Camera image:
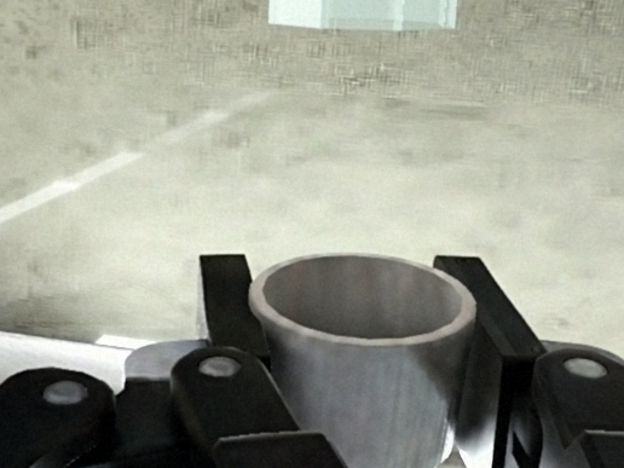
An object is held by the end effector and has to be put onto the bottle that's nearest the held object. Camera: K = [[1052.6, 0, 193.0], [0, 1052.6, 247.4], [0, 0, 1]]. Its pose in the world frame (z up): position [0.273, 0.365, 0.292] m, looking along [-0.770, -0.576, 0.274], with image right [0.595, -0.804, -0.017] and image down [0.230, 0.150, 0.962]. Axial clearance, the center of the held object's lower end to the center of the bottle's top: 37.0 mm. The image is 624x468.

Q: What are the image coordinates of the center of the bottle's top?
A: (359, 23)
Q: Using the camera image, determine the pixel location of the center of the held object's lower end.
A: (361, 292)
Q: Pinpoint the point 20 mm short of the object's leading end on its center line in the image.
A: (350, 413)
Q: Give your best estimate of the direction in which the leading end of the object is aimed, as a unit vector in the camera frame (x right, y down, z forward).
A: [0.02, -0.92, -0.39]
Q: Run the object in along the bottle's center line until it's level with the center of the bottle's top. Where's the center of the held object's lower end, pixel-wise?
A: (378, 27)
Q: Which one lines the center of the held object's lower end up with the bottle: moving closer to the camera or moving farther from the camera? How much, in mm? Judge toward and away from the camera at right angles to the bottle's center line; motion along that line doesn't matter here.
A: Unclear from this view: somewhere between 2.0 mm farther and 13.0 mm farther. A closer look or another angle would help.
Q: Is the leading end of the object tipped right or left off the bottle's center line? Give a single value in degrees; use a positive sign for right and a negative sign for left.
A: 1.5
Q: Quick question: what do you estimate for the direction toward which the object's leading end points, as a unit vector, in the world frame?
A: [0.10, 0.07, -0.99]
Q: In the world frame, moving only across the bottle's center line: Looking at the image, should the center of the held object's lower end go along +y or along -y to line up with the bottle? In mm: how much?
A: -y, 3.8 mm
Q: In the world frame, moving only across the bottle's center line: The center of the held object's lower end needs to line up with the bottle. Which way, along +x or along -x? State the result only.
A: -x
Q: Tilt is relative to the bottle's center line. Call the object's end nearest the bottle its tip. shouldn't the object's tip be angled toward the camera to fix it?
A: no
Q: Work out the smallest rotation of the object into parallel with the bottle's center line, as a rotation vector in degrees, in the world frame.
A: [-4, 6, 0]
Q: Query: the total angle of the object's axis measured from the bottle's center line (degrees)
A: 7.0°
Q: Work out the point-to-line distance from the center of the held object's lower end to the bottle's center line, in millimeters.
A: 8.2 mm
